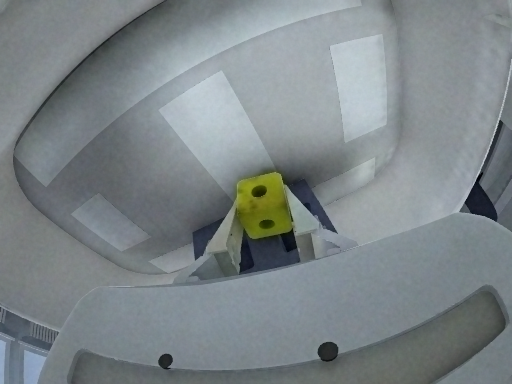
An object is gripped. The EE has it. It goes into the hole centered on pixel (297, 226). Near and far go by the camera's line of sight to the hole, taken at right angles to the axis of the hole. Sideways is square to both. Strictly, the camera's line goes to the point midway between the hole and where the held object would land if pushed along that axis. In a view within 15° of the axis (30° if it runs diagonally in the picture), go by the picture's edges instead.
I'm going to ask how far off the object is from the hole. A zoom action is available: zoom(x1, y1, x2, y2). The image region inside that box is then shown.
zoom(230, 140, 370, 280)
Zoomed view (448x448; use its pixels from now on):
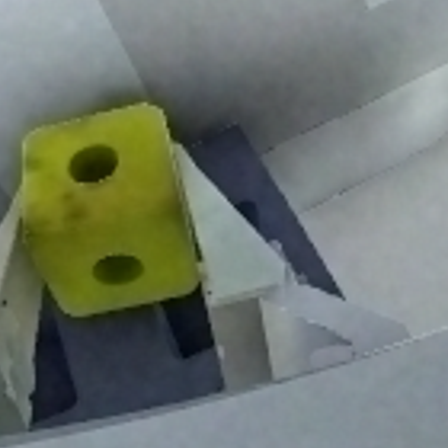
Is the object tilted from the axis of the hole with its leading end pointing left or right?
Left
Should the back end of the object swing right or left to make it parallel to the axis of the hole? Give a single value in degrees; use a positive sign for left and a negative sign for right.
7
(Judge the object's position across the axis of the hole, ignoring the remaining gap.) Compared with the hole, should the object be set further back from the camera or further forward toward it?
Further forward
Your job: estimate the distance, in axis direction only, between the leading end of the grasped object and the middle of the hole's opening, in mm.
9.1
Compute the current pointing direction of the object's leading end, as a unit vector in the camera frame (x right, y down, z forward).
[0.26, 0.66, 0.70]
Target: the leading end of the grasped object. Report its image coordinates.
(127, 253)
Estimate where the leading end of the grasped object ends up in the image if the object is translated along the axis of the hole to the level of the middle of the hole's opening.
(138, 270)
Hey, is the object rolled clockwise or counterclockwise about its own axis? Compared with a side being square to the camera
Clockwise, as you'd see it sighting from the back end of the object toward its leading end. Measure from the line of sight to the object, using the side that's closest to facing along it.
Clockwise
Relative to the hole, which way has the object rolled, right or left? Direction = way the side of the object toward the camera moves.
Left
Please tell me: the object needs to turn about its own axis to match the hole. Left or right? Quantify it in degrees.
11° right
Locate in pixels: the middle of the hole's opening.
(216, 276)
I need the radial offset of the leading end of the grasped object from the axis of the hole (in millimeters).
21.9
